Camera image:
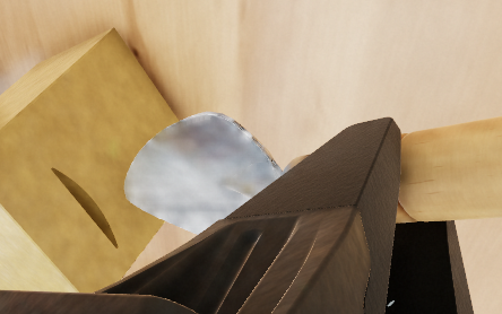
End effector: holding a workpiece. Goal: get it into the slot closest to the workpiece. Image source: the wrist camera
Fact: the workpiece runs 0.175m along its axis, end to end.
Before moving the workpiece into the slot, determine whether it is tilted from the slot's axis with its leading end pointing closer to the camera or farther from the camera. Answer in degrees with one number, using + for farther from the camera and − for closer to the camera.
6
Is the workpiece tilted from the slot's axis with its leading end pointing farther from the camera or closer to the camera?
farther
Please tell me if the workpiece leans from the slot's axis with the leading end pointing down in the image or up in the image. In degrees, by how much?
up, 1°
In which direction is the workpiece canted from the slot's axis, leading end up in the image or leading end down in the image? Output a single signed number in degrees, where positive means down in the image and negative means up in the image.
-1
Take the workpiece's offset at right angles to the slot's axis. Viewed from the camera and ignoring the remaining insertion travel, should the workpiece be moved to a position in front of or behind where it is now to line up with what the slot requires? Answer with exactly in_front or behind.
behind
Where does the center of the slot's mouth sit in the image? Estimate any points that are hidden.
(89, 205)
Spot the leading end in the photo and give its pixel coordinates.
(127, 198)
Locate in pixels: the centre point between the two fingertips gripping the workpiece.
(408, 161)
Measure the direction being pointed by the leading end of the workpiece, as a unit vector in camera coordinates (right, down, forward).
[-0.62, 0.08, 0.78]
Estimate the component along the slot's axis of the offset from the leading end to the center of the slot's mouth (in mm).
32.3 mm
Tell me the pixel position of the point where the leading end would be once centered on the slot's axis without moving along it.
(145, 197)
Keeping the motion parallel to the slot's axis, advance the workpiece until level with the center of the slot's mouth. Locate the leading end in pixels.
(72, 206)
